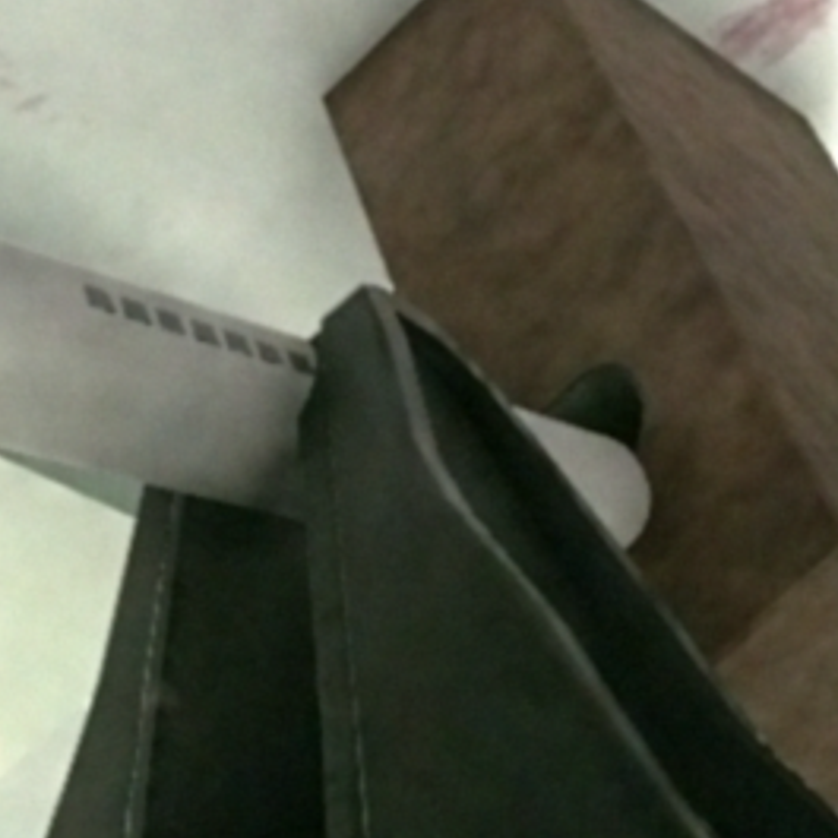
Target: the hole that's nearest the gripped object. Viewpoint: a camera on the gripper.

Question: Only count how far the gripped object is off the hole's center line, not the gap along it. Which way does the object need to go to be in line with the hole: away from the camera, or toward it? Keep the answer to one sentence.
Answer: It needs to go away from the camera.
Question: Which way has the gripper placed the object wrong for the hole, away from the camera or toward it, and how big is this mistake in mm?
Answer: Toward the camera, 8.1 mm.
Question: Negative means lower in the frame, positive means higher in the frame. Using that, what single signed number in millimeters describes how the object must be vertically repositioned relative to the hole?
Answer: +5.2 mm
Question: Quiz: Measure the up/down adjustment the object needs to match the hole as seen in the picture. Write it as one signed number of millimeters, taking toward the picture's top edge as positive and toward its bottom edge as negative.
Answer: +5.2 mm
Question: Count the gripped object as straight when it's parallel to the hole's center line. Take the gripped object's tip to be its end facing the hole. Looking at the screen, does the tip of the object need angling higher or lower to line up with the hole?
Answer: Lower
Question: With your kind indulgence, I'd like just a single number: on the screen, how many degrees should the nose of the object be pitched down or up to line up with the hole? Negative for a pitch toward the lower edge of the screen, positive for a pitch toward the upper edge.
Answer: -6°
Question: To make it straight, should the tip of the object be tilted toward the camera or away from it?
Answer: The tip should be tilted 12° toward the camera.
